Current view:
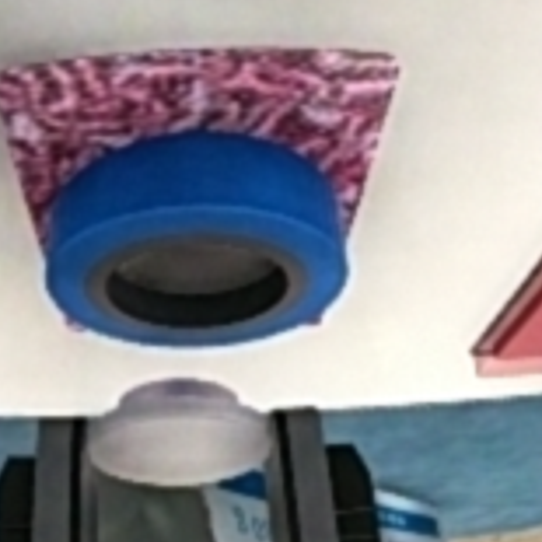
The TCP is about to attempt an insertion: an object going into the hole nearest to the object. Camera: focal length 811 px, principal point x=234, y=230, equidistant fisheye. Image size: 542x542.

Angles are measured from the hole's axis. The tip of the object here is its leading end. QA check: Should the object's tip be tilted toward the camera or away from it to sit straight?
The tip should be tilted 5.8° toward the camera.

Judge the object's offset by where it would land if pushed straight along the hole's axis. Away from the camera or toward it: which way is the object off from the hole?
away

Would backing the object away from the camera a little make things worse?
Yes

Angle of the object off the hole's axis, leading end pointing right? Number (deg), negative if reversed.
-0.7

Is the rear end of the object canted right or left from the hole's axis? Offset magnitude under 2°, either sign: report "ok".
ok

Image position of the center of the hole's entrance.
x=197, y=290

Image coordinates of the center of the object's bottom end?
x=178, y=405

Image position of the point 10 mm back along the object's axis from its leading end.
x=180, y=464

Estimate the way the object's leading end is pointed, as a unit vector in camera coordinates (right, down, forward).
[-0.07, -0.80, 0.60]

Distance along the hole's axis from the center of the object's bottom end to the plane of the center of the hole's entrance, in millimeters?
18.8 mm

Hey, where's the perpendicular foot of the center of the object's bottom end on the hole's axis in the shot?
x=201, y=398

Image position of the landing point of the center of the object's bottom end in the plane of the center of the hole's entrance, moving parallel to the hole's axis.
x=175, y=299

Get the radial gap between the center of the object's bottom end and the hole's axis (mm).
4.7 mm
